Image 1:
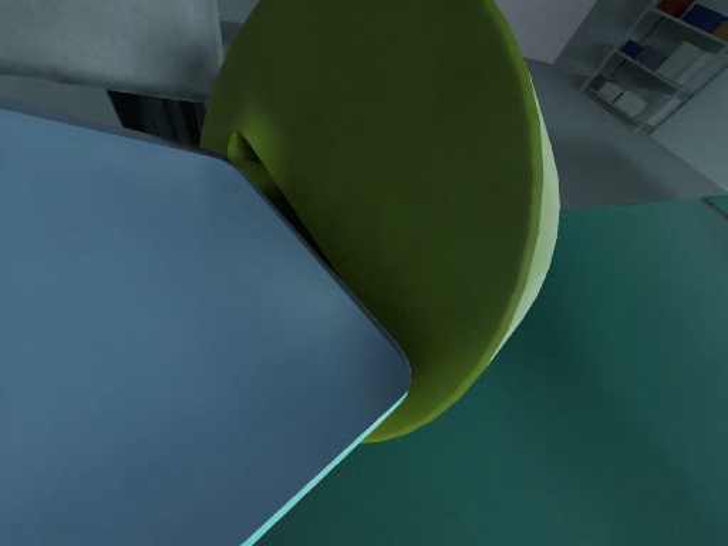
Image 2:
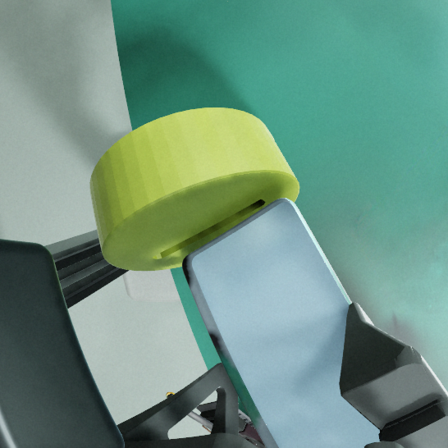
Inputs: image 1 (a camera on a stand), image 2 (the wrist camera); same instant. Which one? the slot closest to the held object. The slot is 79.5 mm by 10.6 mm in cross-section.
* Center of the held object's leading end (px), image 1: [298, 247]
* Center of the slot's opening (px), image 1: [283, 220]
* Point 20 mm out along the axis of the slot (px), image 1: [209, 214]
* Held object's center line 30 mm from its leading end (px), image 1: [132, 251]
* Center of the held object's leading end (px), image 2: [230, 229]
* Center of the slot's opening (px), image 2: [206, 232]
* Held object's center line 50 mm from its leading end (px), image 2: [269, 311]
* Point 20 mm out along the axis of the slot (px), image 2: [218, 262]
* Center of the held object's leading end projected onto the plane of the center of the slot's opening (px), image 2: [225, 217]
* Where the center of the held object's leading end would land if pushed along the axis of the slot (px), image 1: [323, 246]
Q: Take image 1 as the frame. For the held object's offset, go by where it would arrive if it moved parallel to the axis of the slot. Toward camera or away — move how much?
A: 16.5 mm away from the camera.
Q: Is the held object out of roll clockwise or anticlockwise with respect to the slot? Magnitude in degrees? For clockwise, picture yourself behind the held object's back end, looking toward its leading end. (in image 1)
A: Anticlockwise, 8.1°
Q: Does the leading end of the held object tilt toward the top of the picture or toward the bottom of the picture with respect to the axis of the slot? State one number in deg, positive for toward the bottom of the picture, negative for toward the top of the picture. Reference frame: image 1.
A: -0.5
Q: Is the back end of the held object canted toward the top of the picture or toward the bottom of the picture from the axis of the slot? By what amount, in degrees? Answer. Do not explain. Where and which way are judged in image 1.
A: Down, 0.5°
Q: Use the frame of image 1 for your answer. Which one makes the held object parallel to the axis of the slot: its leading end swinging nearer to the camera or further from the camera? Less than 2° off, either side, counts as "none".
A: none
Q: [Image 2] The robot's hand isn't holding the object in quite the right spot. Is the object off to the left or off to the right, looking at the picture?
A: It's off to the right.
